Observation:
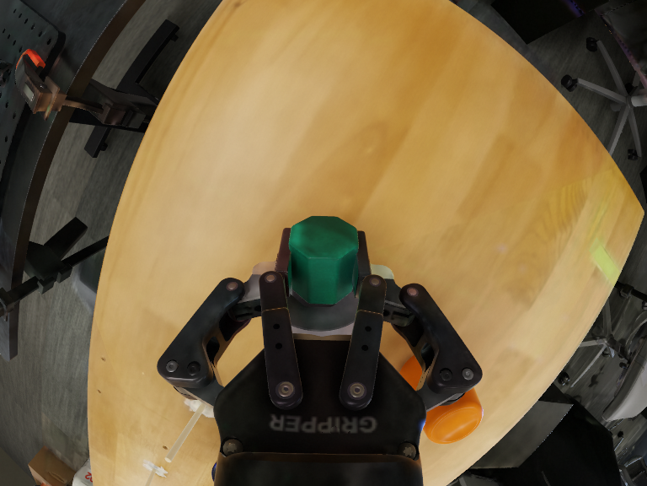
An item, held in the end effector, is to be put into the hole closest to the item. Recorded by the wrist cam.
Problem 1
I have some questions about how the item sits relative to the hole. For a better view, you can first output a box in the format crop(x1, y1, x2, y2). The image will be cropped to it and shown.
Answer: crop(260, 190, 410, 340)
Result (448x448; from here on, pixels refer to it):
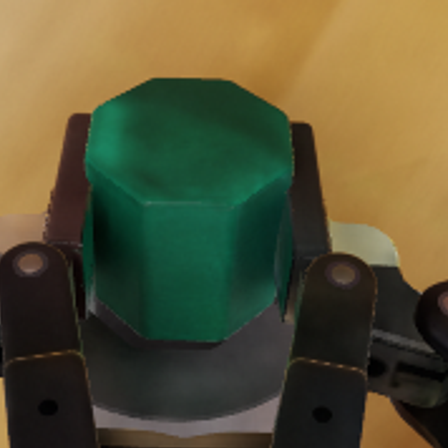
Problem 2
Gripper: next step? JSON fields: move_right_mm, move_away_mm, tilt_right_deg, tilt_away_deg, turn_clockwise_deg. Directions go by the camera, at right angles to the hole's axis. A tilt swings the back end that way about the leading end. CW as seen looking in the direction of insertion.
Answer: {"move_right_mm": -2.1, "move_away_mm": 1.8, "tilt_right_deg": 0, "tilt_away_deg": 1, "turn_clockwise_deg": 0}
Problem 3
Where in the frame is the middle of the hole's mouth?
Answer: [175, 279]
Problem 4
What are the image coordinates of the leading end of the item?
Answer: [185, 273]
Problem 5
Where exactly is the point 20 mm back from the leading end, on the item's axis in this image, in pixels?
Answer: [187, 204]
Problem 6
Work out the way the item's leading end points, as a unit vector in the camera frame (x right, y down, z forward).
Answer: [-0.03, 0.77, 0.64]
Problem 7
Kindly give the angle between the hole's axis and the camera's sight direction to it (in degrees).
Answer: 43°
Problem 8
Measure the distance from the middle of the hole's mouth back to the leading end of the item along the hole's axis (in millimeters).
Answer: 4 mm
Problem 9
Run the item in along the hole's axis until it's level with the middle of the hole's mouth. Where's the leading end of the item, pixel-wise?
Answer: [185, 286]
